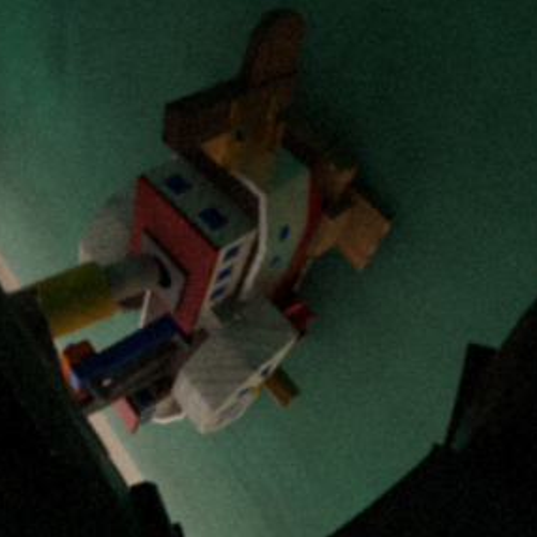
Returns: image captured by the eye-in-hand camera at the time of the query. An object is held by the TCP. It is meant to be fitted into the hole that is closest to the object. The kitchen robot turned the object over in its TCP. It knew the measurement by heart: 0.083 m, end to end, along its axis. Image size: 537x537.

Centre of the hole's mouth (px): [159, 272]
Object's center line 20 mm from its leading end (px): [105, 286]
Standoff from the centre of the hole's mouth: 7 mm
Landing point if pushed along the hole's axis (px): [166, 259]
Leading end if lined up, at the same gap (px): [146, 279]
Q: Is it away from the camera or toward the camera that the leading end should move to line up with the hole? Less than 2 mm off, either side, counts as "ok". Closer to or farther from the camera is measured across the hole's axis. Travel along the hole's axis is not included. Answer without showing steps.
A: Away
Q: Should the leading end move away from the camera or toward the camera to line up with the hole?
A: Away
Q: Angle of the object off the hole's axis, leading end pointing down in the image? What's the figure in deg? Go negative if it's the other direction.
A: 6
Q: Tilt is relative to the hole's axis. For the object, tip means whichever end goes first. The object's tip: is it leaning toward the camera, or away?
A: toward
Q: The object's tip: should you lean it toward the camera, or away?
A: away
